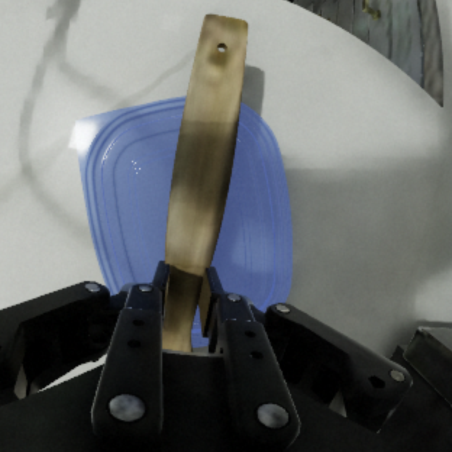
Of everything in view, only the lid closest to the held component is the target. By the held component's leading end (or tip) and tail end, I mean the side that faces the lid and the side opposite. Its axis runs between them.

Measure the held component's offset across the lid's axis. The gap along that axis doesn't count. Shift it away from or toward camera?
Toward

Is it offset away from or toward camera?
Away

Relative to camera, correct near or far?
Near

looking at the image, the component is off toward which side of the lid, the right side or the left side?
the left side

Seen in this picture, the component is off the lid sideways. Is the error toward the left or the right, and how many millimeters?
Toward the left, 9.9 mm

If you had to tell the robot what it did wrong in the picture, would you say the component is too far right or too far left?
I'd say it's too far left.

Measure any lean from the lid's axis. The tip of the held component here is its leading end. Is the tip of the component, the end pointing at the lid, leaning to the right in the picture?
Yes

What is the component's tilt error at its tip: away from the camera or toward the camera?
The tip is off by 5° toward the camera.
